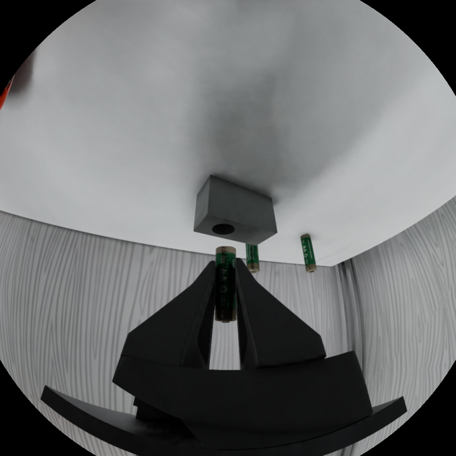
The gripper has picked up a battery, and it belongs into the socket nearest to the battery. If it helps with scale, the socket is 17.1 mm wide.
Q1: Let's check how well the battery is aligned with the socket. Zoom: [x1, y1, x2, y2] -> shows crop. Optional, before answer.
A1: [170, 190, 310, 330]
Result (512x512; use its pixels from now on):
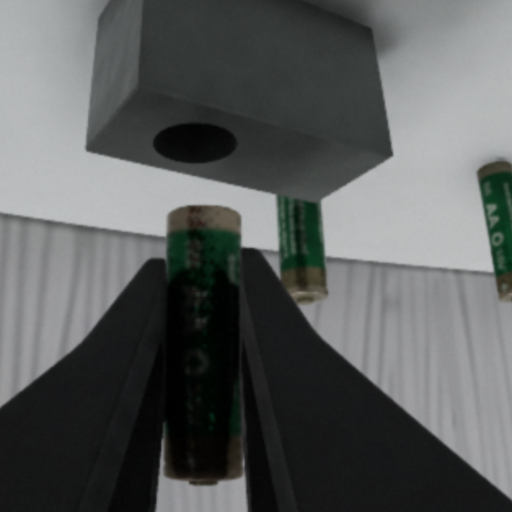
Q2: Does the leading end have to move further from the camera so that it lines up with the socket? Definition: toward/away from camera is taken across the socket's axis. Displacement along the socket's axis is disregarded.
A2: yes
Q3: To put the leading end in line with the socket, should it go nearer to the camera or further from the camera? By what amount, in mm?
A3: further, 2 mm
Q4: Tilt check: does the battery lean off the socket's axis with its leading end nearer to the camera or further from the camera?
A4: nearer
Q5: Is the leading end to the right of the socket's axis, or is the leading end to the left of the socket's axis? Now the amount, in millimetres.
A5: right, 2 mm
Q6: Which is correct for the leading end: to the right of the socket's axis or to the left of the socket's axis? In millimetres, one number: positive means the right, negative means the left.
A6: 2
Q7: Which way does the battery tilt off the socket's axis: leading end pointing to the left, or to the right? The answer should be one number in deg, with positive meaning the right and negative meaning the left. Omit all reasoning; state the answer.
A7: 1
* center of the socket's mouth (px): (195,144)
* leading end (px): (203,213)
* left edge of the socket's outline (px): (152,144)
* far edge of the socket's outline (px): (195,163)
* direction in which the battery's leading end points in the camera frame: [0.00, -0.92, 0.39]
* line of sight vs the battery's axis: 73°
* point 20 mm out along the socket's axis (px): (195,237)
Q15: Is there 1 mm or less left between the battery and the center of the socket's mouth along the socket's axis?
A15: no
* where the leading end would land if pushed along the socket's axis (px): (203,139)
